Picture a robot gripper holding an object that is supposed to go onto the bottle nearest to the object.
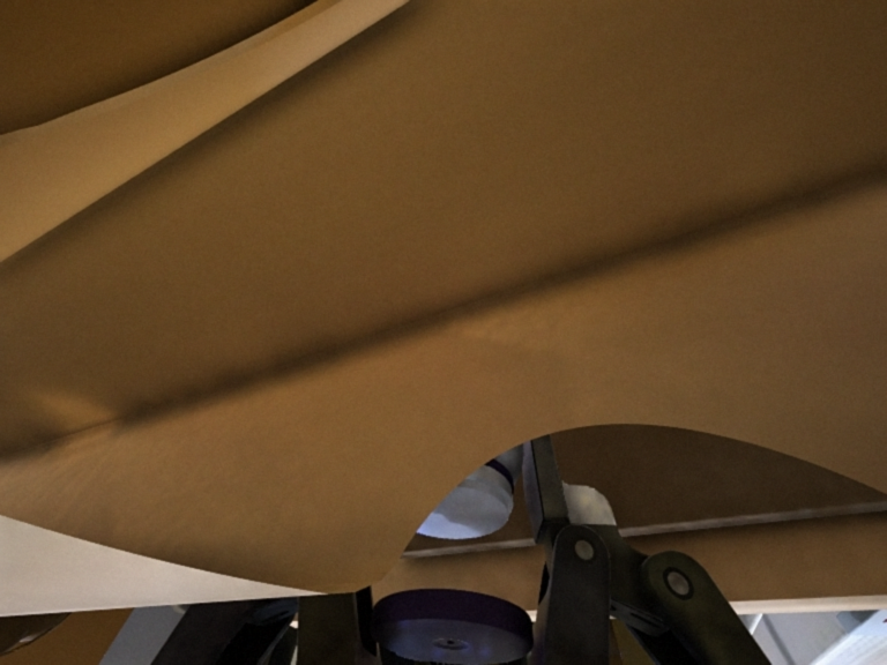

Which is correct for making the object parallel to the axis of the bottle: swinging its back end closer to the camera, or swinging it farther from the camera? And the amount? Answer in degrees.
3° farther
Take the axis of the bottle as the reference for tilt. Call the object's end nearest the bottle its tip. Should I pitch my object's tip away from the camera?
No.
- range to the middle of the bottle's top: 11.1 cm
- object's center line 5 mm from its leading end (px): (449, 645)
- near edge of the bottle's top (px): (450, 485)
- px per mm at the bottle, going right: 3.3
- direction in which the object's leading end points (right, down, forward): [0.06, -0.56, 0.82]
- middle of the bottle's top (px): (450, 515)
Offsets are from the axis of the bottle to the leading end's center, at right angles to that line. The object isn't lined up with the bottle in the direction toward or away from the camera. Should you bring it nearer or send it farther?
Nearer
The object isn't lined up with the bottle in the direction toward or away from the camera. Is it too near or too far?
Too far
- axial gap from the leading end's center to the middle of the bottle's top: 22.8 mm
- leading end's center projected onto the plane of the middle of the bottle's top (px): (452, 520)
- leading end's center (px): (450, 618)
